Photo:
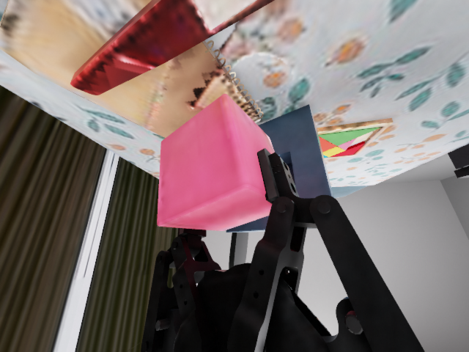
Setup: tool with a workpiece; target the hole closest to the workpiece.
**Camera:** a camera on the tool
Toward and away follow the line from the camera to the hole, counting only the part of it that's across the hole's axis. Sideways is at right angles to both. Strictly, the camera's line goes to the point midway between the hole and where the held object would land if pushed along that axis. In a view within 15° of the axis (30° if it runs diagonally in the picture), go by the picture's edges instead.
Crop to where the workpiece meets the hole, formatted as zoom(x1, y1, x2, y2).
zoom(140, 60, 340, 260)
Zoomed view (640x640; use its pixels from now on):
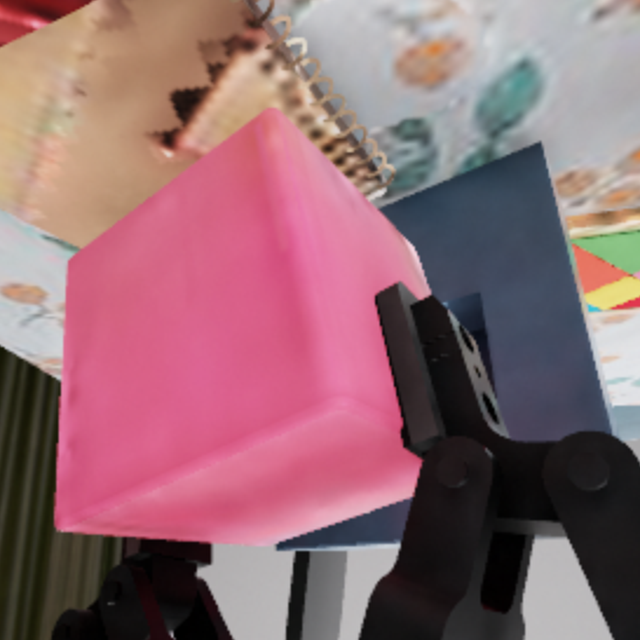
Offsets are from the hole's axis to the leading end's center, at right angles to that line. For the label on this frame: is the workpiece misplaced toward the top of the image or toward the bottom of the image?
Bottom
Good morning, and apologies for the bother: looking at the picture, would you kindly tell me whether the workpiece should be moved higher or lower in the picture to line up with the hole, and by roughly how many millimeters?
Higher, by 12.1 mm
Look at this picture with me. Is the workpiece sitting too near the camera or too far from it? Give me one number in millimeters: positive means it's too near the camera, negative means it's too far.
+17.9 mm
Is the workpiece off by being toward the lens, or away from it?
Toward the lens, 17.9 mm.
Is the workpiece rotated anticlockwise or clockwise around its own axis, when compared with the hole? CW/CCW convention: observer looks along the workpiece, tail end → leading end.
Anticlockwise
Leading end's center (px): [341, 396]
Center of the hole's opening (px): [405, 392]
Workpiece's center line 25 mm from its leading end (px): [293, 371]
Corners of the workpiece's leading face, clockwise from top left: [236, 348], [415, 247], [498, 468], [265, 548]
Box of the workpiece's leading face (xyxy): [236, 247, 498, 548]
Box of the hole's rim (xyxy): [327, 291, 509, 487]
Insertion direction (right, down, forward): [0.55, 0.27, 0.79]
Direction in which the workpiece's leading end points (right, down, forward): [0.56, 0.31, 0.77]
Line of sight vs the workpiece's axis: 35°
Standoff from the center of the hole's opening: 70.6 mm
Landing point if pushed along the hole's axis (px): [426, 436]
